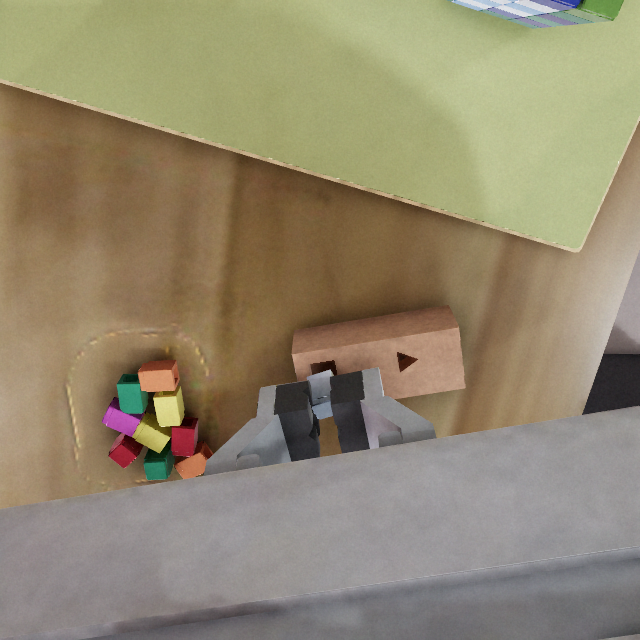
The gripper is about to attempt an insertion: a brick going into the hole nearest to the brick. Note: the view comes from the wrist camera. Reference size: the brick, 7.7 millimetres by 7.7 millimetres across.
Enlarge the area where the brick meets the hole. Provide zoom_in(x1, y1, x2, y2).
zoom_in(250, 340, 350, 440)
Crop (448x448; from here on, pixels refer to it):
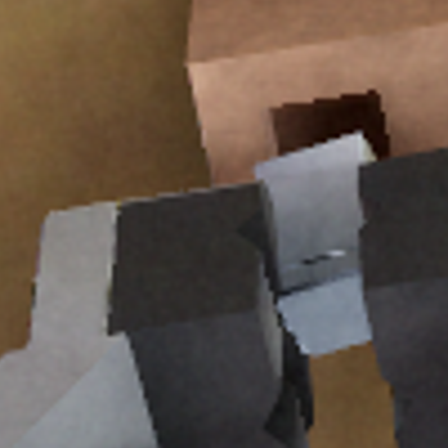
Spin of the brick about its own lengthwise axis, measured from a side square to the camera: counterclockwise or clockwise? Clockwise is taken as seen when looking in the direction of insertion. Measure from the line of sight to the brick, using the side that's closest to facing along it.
counterclockwise
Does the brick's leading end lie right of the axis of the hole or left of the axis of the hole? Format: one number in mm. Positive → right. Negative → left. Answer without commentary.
0
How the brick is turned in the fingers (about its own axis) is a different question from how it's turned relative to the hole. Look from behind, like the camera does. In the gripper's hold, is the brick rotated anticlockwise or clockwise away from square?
It's rotated anticlockwise by 11 degrees.
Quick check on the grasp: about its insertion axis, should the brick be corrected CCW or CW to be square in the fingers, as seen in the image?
CW
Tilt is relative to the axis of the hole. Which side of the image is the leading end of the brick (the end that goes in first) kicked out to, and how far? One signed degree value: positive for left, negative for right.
4°
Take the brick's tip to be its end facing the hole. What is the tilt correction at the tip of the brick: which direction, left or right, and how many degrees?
Right, 4°
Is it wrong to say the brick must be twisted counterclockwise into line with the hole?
Yes
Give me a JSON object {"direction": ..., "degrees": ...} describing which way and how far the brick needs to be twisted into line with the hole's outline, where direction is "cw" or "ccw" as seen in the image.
{"direction": "cw", "degrees": 12}
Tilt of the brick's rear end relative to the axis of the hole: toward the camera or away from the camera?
away
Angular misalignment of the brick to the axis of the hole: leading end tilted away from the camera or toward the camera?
toward
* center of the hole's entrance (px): [329, 153]
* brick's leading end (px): [327, 180]
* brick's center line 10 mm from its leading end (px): [338, 298]
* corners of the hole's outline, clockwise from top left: [258, 109], [378, 90], [399, 197], [280, 216]
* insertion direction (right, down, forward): [0.01, -0.37, 0.93]
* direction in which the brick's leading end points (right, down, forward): [-0.07, -0.71, 0.71]
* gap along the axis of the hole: 4 mm
